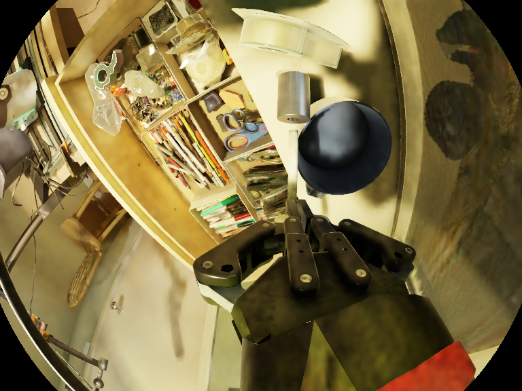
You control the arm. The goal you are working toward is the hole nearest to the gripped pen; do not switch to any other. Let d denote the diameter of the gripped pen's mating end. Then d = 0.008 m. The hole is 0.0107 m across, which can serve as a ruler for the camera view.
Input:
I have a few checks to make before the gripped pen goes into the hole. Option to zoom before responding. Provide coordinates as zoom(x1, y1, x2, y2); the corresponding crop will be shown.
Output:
zoom(240, 70, 340, 170)
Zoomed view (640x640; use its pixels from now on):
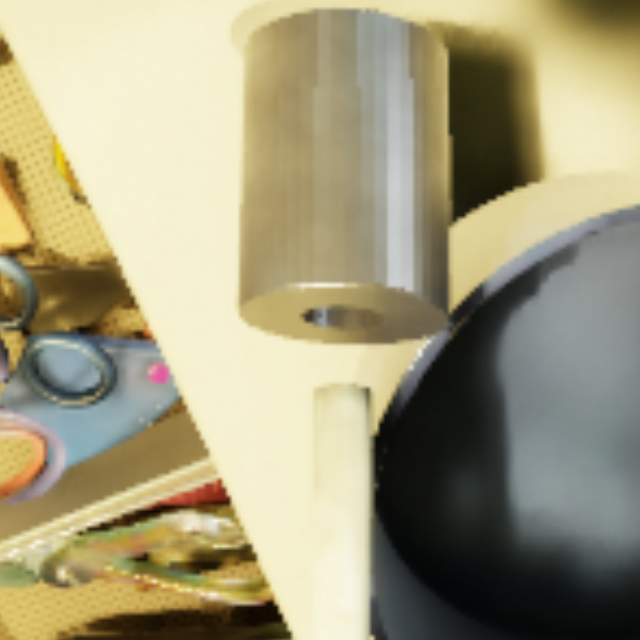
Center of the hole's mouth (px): (343, 318)
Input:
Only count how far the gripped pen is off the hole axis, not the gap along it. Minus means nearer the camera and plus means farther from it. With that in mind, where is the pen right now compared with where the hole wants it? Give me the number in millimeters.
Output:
+8 mm
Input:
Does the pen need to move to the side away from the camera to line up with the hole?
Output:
No
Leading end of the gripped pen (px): (342, 388)
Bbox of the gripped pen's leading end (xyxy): [312, 382, 372, 393]
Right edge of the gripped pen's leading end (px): (372, 389)
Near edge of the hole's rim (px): (343, 306)
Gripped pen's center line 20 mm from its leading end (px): (341, 535)
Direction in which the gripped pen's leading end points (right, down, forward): [0.01, -0.99, -0.15]
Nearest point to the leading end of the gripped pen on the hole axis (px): (342, 373)
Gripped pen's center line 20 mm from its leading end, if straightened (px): (337, 535)
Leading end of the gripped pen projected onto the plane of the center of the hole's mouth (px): (343, 335)
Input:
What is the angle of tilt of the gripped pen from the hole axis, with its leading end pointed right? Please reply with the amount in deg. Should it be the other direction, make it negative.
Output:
-1
